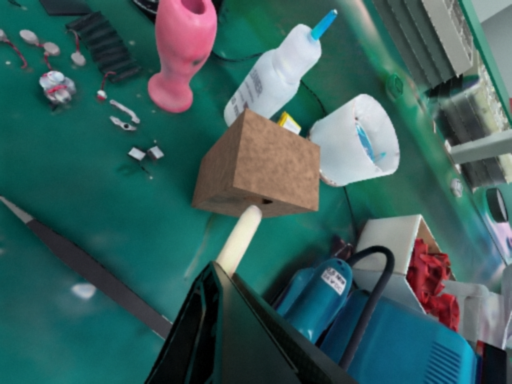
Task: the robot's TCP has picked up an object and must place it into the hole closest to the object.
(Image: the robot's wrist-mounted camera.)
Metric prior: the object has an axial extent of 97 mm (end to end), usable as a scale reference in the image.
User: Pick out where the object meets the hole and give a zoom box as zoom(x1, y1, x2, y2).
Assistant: zoom(180, 170, 300, 290)
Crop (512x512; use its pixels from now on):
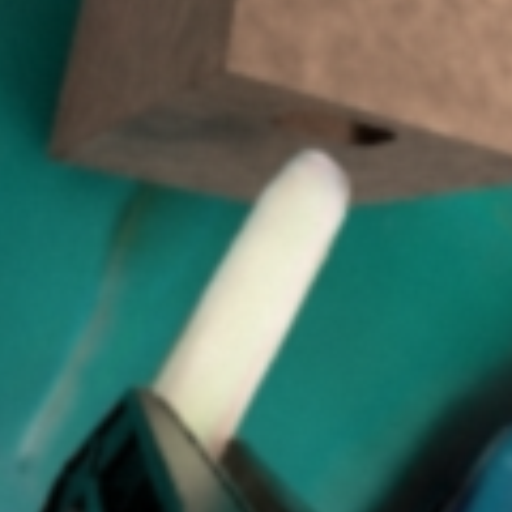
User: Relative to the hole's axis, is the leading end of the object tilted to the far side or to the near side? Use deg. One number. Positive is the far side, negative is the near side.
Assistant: +4.8
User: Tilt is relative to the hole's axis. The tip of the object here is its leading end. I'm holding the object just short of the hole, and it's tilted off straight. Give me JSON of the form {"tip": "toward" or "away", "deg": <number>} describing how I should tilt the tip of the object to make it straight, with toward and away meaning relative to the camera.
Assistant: {"tip": "toward", "deg": 4.8}
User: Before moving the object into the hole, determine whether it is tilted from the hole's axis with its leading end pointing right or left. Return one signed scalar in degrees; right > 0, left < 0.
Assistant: +21.3
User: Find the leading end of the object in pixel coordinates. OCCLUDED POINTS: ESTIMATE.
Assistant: (326, 160)
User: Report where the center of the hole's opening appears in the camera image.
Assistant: (334, 128)
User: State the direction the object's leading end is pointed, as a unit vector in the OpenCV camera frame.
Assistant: [0.47, -0.81, 0.34]
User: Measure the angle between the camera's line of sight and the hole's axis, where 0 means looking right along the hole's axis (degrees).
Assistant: 75.6°
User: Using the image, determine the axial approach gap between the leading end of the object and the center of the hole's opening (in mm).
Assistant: 4.0 mm
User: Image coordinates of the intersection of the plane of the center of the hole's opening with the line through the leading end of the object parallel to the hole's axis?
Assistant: (330, 128)
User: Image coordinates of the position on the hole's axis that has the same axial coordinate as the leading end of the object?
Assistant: (330, 160)
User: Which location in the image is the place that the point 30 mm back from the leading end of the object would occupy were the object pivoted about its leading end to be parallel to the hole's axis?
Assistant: (293, 420)
